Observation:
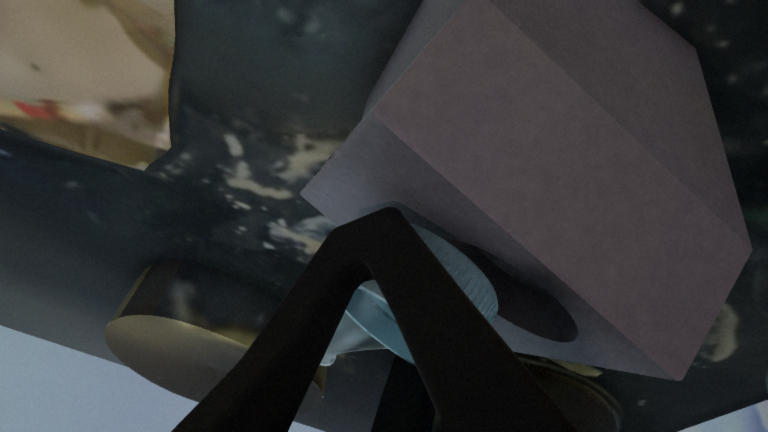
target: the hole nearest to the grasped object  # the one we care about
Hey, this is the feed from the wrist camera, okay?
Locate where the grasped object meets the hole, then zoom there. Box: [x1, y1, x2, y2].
[310, 30, 700, 420]
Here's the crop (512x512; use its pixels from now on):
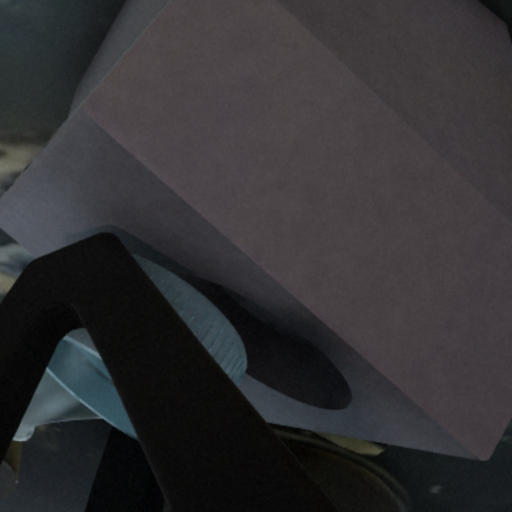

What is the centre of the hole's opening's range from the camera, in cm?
12.4 cm

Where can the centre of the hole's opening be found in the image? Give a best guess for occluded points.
(251, 343)

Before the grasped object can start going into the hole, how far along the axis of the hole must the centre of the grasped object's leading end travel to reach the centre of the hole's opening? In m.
0.0041 m

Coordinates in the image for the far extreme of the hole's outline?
(231, 363)

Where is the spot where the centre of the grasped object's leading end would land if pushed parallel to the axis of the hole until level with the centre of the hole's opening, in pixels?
(180, 291)

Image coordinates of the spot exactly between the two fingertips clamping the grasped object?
(122, 320)

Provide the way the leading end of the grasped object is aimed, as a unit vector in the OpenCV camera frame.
[0.58, -0.73, 0.37]

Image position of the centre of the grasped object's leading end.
(165, 311)

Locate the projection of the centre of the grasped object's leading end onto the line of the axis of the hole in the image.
(237, 364)

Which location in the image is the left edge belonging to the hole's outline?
(162, 281)

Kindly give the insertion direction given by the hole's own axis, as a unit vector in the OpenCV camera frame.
[0.59, -0.76, 0.28]

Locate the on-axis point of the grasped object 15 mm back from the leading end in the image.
(110, 388)

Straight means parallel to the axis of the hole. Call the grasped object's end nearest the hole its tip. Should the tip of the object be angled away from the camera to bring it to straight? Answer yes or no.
no

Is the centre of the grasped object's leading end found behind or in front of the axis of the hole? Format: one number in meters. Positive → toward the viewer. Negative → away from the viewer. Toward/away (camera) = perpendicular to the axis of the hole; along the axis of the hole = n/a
+0.0009
